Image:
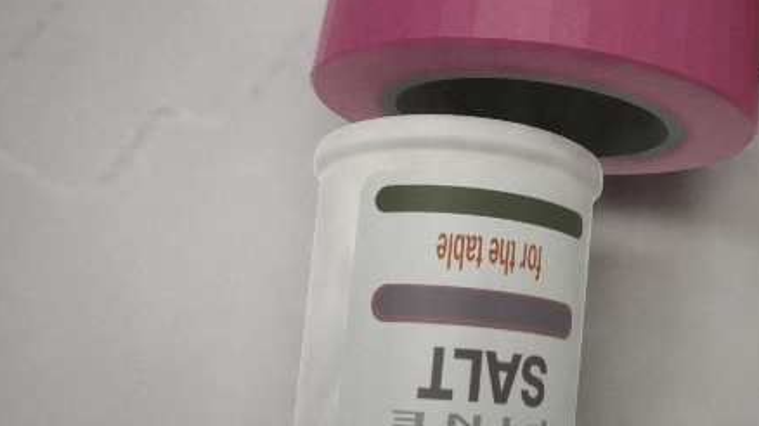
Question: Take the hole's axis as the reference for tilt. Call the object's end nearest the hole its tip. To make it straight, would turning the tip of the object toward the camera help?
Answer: Yes

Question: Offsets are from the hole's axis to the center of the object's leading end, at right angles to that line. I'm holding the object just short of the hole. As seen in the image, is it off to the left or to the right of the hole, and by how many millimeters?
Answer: To the left, 10.4 mm

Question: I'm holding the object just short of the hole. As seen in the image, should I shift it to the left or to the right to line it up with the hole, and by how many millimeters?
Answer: To the right, 10.4 mm

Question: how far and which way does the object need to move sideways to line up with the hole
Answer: 10.4 mm right

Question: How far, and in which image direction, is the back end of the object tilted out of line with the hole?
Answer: 3° to the right

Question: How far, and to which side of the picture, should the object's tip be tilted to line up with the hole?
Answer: 3° to the right

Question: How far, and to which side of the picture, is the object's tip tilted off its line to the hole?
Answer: 3° to the left

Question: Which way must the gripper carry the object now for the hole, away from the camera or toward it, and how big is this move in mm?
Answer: Away from the camera, 4.6 mm.
